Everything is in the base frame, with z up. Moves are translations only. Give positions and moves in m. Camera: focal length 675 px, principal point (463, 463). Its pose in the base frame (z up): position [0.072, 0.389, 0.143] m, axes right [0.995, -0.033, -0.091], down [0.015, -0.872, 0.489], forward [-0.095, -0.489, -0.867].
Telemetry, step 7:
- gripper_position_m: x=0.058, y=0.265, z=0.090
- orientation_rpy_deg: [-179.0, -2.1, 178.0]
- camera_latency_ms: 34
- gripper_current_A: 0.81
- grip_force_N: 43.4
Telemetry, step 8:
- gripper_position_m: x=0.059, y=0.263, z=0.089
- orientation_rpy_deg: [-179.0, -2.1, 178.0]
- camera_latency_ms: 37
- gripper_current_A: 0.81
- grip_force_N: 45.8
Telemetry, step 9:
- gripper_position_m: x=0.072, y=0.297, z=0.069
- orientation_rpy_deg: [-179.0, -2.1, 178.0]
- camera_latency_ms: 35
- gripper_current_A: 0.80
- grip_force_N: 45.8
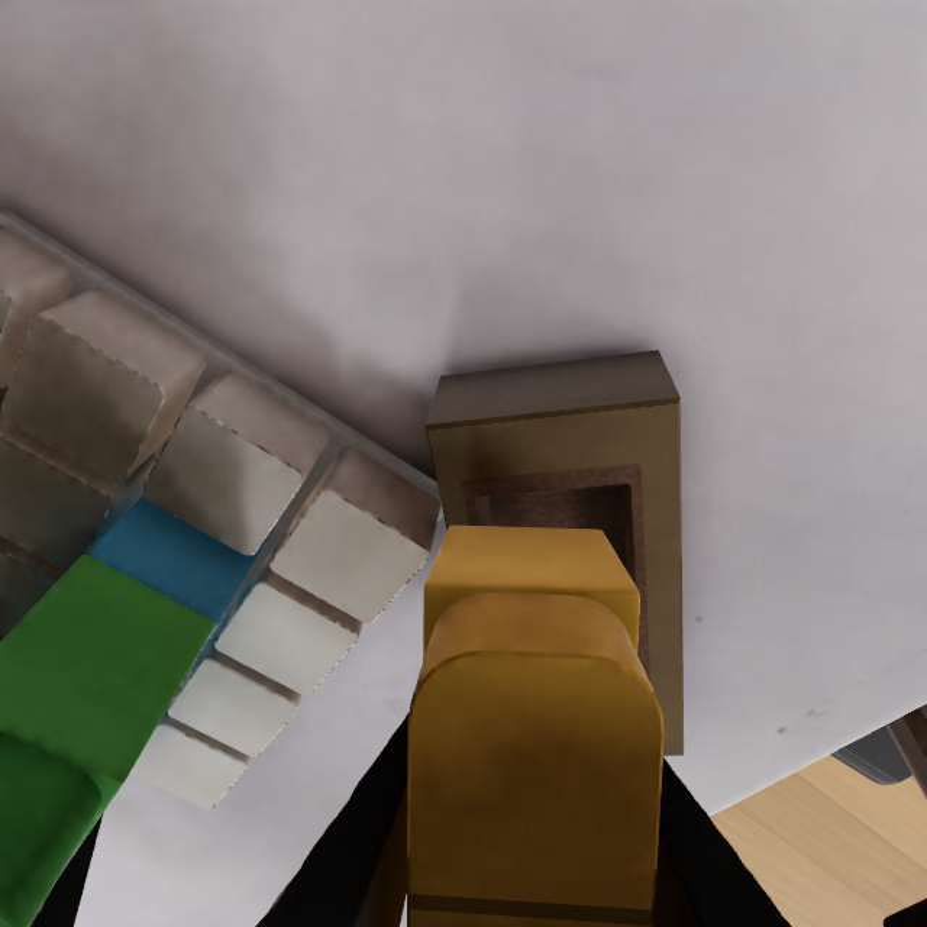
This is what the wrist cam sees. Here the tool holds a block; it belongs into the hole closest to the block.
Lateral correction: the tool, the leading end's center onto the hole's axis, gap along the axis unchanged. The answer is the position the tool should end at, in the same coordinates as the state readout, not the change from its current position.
x=0.081, y=0.296, z=0.069
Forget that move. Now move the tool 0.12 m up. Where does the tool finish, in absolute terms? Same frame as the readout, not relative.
x=0.072, y=0.297, z=0.189
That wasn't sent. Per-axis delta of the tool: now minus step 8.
x=0.013, y=0.034, z=-0.020
